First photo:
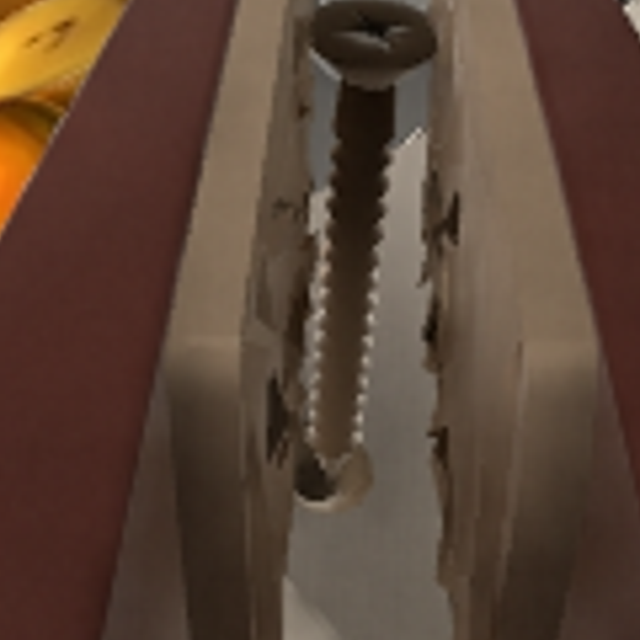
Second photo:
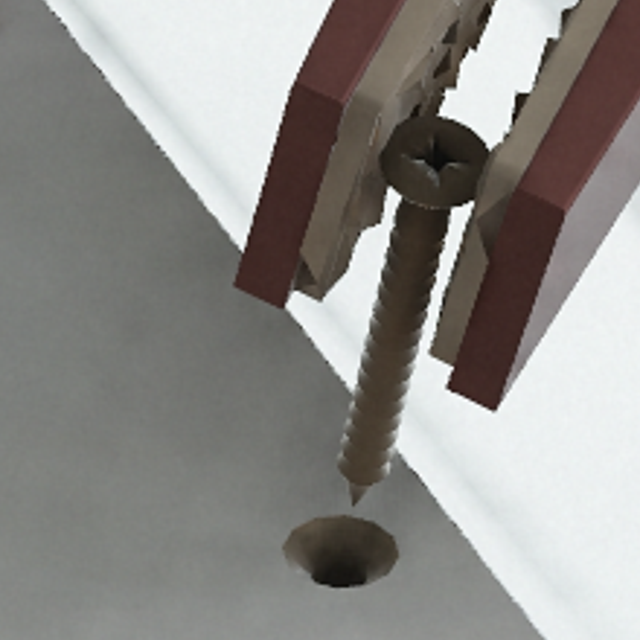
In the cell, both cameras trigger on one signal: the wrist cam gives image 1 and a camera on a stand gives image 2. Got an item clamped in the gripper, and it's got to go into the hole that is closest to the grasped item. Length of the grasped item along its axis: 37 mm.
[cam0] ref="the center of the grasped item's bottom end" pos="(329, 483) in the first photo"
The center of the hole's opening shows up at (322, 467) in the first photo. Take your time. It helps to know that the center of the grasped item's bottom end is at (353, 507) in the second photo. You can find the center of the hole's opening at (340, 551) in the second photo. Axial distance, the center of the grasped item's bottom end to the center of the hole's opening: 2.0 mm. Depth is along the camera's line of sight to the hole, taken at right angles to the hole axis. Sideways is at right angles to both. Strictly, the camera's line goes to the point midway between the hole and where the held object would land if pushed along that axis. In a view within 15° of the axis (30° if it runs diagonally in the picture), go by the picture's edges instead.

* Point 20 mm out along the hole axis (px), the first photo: (403, 310)
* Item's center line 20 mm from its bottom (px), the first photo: (350, 268)
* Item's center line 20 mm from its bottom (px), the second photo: (397, 322)
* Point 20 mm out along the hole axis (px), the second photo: (352, 310)
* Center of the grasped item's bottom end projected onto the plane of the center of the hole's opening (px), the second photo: (351, 530)
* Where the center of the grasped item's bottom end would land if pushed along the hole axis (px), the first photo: (322, 495)
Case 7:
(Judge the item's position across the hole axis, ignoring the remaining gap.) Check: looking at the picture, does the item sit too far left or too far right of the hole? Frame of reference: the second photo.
Too far right
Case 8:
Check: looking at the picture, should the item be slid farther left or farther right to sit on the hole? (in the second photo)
Farther left
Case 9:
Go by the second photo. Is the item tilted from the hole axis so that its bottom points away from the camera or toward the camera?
Away
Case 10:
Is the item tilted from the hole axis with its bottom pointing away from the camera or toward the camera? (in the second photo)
Away
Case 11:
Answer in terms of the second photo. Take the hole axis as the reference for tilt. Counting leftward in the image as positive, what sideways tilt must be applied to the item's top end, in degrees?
7°
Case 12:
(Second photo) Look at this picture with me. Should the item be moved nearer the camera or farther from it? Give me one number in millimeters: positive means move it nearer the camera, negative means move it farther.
+2.3 mm
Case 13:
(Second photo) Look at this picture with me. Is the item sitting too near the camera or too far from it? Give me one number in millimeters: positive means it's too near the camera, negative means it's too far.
-2.3 mm
